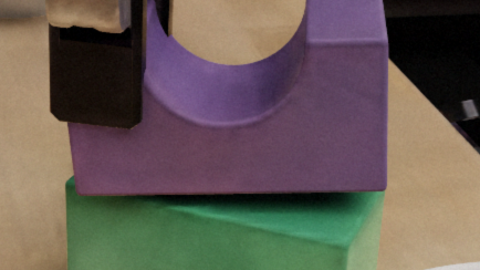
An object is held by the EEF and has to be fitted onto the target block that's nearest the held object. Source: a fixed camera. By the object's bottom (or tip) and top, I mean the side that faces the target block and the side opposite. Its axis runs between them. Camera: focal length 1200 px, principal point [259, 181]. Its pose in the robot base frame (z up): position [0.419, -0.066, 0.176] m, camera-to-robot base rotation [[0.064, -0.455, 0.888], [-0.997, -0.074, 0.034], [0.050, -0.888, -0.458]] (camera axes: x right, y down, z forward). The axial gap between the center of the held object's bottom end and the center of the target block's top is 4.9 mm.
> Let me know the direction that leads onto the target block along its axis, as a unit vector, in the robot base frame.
[0.00, 0.00, -1.00]

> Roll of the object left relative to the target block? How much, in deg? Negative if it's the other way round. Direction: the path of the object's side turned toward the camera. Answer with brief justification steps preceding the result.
Across its bottom, its midline runs from [88, 162] to [383, 158]
Matched to the target block, that would run from [102, 143] to [378, 179]
So it's rolled about 17° right
Answer: -17

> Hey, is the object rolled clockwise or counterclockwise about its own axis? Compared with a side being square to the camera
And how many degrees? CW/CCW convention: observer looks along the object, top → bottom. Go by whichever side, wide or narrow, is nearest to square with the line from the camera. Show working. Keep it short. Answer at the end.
Across its bottom, its midline runs from [88, 162] to [383, 158]
Square to the camera, that would run from [86, 168] to [382, 152]
So it's rolled about 5° clockwise
Answer: Clockwise, 5 degrees

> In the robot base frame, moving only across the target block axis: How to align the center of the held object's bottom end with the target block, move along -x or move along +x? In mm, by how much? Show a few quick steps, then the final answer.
Move right ≈ -1.6 mm, along [0.07, -1.00, 0.00]
Move to the far side ≈ -1.4 mm, along [1.00, 0.07, 0.00]
x: -1.6 × 0.07 + -1.4 × 1.0 = -1.5 mm
Answer: -x, 1.5 mm

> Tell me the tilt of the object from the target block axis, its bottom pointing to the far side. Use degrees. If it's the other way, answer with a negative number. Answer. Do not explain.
0

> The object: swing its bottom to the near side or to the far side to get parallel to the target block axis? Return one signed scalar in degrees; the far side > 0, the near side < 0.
0

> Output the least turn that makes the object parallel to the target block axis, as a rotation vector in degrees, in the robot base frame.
[5, 1, 0]

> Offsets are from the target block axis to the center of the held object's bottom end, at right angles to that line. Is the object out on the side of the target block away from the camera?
Yes

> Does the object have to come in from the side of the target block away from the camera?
Yes
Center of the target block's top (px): [227, 180]
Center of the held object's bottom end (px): [235, 160]
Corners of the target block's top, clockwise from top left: [62, 181], [126, 125], [388, 179], [348, 245]
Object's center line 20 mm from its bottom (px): [231, 88]
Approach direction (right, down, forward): [-0.05, 0.89, 0.46]
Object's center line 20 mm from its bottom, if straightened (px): [238, 87]
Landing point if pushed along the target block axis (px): [234, 177]
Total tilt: 5 degrees
